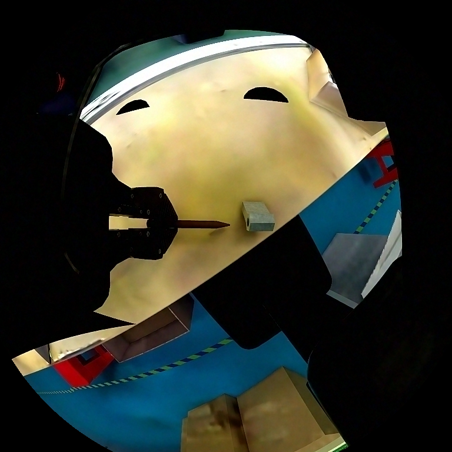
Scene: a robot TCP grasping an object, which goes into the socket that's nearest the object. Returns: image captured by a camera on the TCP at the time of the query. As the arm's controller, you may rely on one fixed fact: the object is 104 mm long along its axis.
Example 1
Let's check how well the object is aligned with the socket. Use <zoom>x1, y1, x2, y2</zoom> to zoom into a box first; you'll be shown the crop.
<zoom>170, 180, 270, 280</zoom>
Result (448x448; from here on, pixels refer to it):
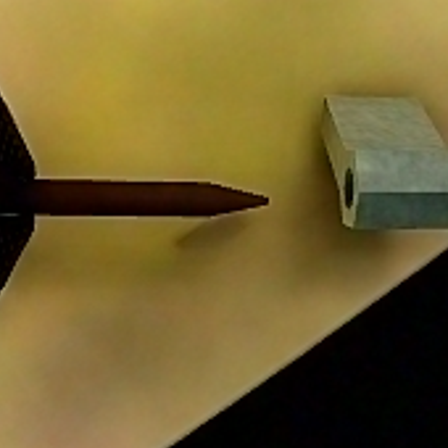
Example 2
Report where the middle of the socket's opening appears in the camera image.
[348, 188]
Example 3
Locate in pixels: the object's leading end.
[268, 201]
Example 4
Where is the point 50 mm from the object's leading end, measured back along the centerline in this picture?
[86, 198]
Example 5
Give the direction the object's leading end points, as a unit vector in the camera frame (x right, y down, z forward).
[0.99, 0.02, 0.17]
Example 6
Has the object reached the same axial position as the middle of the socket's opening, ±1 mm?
No
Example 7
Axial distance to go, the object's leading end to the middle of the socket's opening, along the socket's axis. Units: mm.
23 mm
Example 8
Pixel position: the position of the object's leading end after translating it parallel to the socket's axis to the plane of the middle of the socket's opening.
[350, 201]
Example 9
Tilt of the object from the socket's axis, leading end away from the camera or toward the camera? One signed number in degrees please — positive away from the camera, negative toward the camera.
4
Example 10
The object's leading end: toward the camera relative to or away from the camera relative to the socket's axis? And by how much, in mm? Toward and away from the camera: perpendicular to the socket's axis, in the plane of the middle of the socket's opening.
Unclear from this view: somewhere between 11 mm toward and 3 mm away. A closer look or another angle would help.
